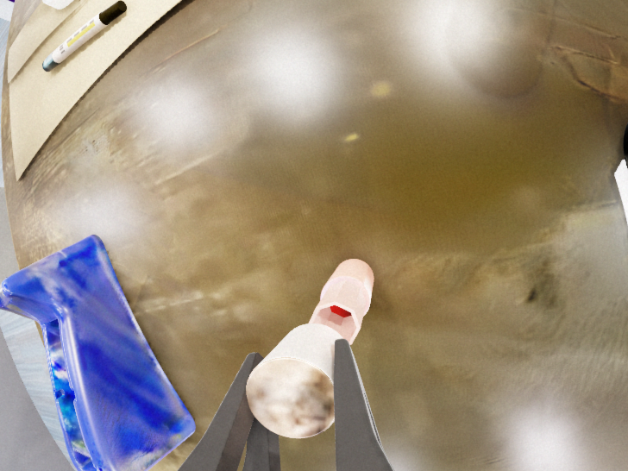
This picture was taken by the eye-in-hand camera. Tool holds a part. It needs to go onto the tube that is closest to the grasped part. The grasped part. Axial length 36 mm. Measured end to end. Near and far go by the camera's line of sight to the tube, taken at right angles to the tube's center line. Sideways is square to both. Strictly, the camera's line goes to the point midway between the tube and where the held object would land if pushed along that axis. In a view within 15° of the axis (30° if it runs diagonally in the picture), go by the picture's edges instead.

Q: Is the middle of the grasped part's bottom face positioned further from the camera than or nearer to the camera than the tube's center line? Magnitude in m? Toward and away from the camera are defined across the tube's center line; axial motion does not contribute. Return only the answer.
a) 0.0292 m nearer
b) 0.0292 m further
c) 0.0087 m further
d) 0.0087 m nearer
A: c

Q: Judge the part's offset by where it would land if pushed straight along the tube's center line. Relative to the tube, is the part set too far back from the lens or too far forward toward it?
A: Too far back from the lens, 8.7 mm.
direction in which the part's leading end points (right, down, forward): [0.19, 0.02, 0.98]
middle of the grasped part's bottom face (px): (314, 356)

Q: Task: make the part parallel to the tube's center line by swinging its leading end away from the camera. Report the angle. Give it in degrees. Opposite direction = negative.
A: -8.2
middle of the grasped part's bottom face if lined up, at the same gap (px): (328, 339)
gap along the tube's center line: 0.0129 m
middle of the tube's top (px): (334, 325)
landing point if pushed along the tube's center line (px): (321, 341)
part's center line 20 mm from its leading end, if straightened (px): (300, 385)

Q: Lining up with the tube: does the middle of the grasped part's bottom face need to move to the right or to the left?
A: right

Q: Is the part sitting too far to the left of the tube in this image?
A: Yes
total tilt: 8.2 degrees
